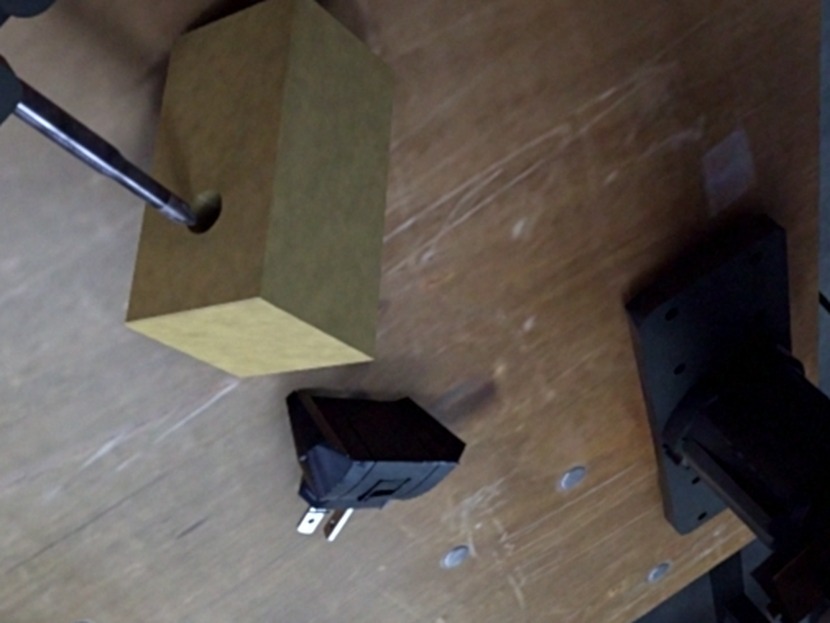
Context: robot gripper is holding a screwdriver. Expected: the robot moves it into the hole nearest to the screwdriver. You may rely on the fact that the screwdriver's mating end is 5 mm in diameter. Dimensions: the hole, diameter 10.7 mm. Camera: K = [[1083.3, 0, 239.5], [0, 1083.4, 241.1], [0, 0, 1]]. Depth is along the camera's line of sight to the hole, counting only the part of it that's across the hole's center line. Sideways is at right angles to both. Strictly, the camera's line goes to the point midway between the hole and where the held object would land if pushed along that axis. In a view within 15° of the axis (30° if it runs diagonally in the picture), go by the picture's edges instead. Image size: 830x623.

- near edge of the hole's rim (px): x=217, y=219
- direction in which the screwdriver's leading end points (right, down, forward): [0.60, 0.43, 0.68]
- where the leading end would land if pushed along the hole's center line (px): x=196, y=223
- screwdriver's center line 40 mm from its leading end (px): x=65, y=130
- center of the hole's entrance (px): x=204, y=211

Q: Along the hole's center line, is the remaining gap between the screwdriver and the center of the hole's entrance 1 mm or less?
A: yes

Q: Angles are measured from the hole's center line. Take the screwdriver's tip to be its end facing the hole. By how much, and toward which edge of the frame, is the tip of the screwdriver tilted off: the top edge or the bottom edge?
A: 4° toward the bottom edge

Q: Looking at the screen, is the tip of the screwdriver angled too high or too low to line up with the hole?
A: Too low
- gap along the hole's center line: 1 mm
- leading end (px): x=194, y=222
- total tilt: 4°
